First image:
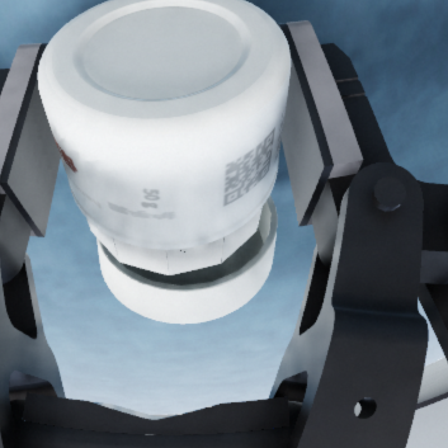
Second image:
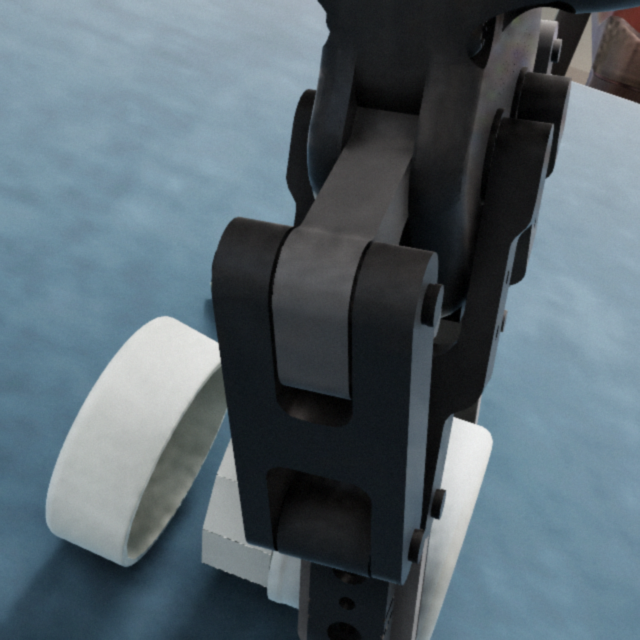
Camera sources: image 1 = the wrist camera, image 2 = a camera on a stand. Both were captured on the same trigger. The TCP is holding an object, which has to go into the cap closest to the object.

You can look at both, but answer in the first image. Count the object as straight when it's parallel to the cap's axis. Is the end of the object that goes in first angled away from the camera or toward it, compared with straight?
away
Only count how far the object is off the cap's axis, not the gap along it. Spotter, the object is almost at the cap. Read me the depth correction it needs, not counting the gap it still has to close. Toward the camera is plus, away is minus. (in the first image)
-4 mm
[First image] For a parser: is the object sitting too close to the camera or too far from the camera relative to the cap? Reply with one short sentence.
It is too close to the camera.
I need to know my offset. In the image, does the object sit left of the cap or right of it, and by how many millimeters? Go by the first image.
Left of it, 3 mm
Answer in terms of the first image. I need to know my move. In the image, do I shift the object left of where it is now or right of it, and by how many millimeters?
Right of it, 3 mm
